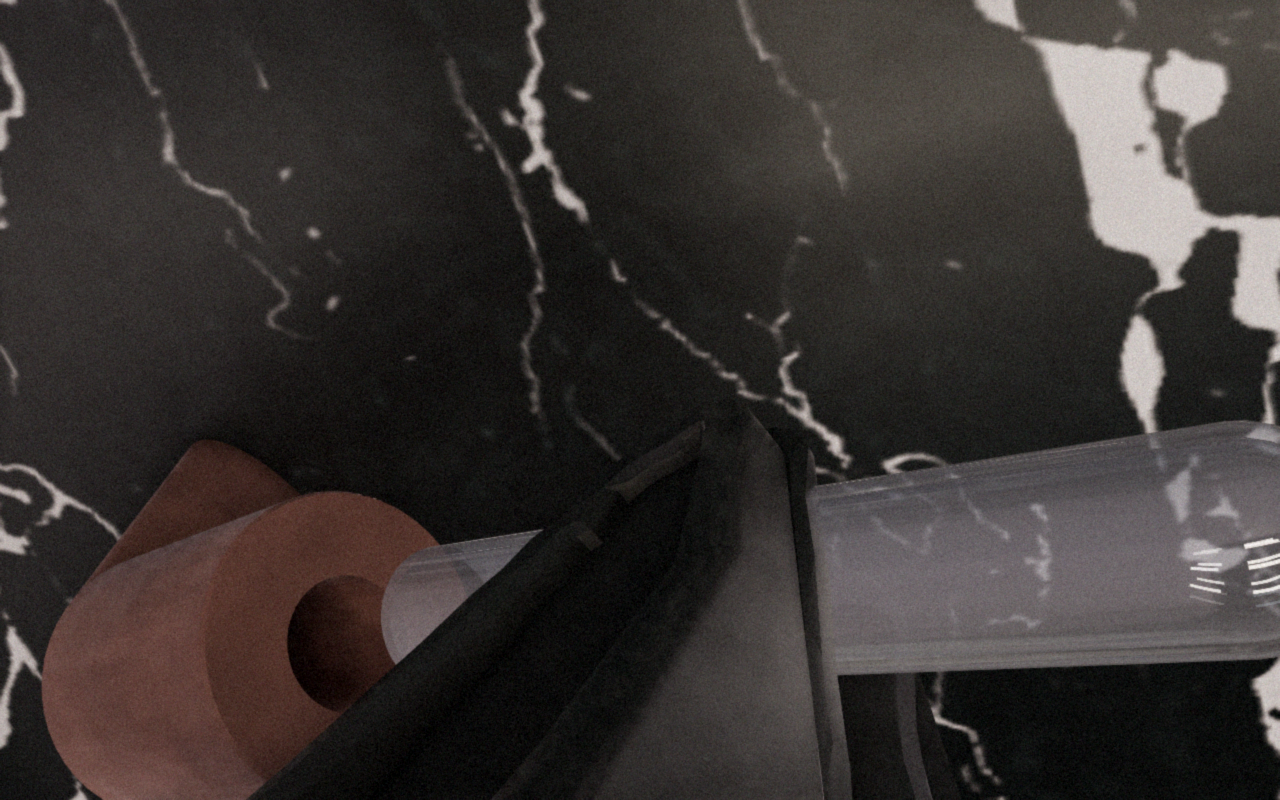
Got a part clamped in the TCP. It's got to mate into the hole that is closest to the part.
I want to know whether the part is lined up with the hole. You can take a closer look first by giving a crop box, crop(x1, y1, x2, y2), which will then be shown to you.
crop(150, 390, 560, 800)
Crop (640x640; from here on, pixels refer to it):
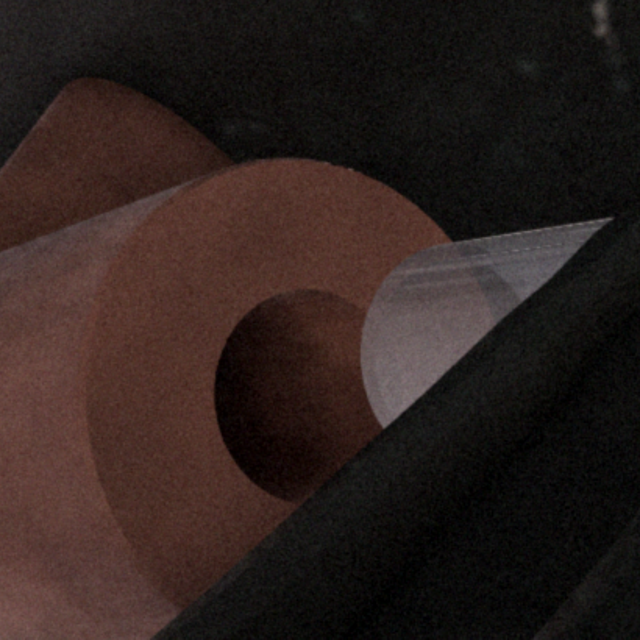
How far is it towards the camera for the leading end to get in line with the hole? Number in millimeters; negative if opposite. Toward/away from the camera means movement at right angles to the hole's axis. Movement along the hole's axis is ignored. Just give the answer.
-1.9
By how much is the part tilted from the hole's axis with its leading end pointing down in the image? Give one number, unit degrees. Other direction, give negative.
-4
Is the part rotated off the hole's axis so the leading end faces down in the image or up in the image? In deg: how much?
4 degrees up
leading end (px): (457, 355)
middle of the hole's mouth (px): (311, 395)
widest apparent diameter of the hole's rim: 215 px
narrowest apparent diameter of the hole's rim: 187 px
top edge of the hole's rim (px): (291, 290)
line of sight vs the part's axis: 34 degrees
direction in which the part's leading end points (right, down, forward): [-0.66, 0.16, 0.74]
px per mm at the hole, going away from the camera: 14.5
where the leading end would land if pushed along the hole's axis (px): (283, 393)
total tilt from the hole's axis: 4 degrees
